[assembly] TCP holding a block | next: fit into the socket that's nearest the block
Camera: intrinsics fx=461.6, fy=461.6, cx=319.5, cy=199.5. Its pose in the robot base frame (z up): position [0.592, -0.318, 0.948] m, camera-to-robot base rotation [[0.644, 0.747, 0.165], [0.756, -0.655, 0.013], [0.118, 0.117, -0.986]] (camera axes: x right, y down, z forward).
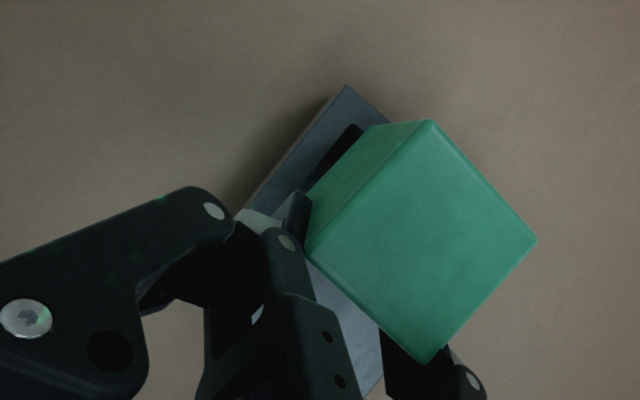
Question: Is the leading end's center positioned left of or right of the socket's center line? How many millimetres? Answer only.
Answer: 1.9 mm right
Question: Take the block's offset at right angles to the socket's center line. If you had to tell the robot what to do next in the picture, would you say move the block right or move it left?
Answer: I'd say move it left.
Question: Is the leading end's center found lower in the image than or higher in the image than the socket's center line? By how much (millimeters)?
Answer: 0.9 mm lower
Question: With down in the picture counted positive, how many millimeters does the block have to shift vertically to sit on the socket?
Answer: -0.9 mm
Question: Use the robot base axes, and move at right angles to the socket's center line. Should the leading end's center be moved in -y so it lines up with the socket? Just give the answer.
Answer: yes
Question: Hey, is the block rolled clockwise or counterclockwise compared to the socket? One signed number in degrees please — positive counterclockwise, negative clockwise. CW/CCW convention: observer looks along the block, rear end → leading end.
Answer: -5
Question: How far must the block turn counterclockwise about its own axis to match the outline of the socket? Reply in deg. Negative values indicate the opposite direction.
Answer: 5
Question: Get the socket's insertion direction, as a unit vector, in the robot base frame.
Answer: [0.00, 0.00, -1.00]
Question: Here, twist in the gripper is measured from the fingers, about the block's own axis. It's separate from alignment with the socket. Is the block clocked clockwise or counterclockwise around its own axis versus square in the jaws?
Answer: clockwise
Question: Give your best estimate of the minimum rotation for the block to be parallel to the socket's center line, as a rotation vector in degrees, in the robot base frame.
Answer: [4, -3, 0]
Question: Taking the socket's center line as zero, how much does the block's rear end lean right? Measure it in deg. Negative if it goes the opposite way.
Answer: 5
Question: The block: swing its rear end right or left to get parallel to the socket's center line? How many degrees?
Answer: 5° left
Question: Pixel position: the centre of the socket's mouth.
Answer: [360, 212]
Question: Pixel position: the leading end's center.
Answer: [370, 218]
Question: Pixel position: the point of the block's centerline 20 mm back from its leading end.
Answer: [389, 228]
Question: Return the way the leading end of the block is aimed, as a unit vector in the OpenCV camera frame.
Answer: [-0.21, -0.11, 0.97]
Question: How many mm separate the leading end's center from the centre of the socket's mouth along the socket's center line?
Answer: Hard to tell when looking along the axis: roughly 0 to 17 mm. A look from the side would help.
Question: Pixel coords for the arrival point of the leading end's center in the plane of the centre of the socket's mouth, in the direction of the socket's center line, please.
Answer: [364, 214]
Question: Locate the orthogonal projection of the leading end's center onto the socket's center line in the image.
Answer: [365, 216]
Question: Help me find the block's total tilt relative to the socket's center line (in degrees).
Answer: 5
